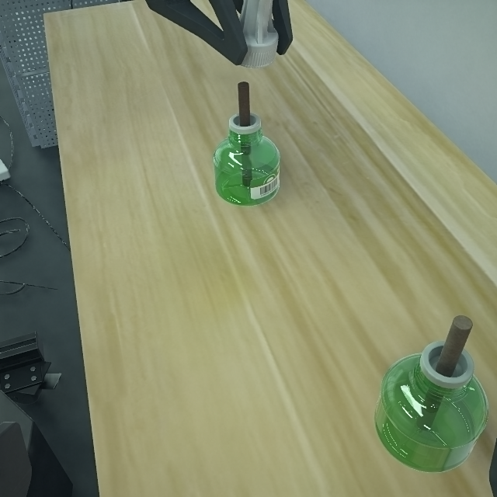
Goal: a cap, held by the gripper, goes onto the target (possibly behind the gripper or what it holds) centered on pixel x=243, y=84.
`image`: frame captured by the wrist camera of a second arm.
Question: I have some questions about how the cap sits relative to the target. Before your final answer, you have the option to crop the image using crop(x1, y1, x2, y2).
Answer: crop(220, 0, 350, 130)
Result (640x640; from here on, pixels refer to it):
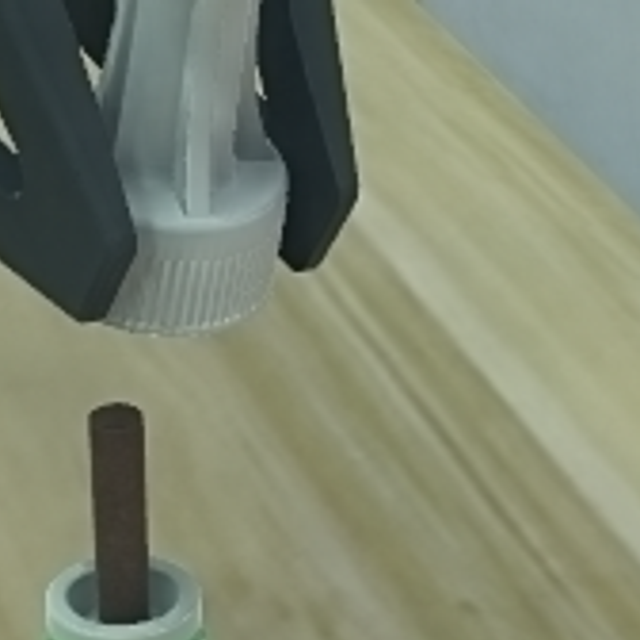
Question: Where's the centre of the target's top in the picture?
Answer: (115, 415)
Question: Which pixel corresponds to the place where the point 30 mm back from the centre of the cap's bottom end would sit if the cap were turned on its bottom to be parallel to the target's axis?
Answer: (144, 8)
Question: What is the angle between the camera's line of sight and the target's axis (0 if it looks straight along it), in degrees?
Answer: 62°
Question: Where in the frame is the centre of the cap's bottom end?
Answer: (152, 267)
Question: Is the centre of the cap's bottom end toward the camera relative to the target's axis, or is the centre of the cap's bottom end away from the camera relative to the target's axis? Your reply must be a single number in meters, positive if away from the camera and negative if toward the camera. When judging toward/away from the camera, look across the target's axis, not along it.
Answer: -0.0087
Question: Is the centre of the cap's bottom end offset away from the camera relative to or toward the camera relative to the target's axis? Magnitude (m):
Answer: toward, 0.0087 m
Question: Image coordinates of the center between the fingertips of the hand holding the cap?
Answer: (222, 262)
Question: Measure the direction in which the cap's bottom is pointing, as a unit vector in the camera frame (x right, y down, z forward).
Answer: [-0.12, 0.63, 0.77]
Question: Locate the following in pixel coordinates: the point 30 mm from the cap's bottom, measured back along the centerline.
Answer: (186, 22)
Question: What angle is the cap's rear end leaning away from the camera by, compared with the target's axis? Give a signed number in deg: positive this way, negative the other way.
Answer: -6
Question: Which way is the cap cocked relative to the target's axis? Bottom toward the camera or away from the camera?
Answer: away
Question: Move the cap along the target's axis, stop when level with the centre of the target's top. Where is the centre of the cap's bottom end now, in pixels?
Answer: (157, 447)
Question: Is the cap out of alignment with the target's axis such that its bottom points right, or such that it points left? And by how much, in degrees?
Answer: left, 9°
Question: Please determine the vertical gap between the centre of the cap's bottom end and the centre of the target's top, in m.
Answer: 0.0235 m
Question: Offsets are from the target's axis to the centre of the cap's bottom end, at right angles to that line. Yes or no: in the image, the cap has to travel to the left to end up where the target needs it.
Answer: Yes
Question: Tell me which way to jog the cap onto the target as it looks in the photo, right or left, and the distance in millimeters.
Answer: Left, 5.1 millimeters
